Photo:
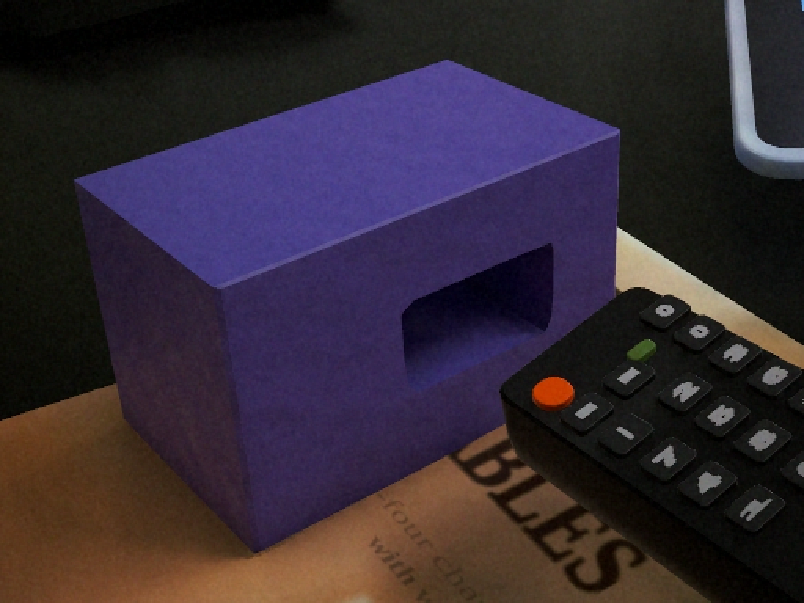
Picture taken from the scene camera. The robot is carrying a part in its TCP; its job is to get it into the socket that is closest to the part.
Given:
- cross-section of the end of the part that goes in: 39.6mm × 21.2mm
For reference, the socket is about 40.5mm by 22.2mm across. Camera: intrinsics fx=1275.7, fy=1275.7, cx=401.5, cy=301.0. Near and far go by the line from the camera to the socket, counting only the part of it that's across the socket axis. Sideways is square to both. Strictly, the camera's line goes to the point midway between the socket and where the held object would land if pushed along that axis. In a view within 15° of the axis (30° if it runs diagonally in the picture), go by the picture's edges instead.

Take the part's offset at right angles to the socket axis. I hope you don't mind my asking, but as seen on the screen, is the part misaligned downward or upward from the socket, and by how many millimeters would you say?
Upward, 1 mm
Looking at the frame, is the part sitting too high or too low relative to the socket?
Too high
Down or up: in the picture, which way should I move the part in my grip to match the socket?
down
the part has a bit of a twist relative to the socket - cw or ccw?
ccw
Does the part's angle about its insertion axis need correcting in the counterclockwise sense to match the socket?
No.
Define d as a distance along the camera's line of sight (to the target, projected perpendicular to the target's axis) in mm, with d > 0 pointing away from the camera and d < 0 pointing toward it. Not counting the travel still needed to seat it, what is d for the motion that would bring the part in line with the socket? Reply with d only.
3
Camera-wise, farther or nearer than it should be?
Nearer
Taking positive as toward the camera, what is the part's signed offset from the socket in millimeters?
+3 mm
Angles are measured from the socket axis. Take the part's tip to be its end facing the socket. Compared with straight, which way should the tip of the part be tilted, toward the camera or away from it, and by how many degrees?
Away from the camera, 4°
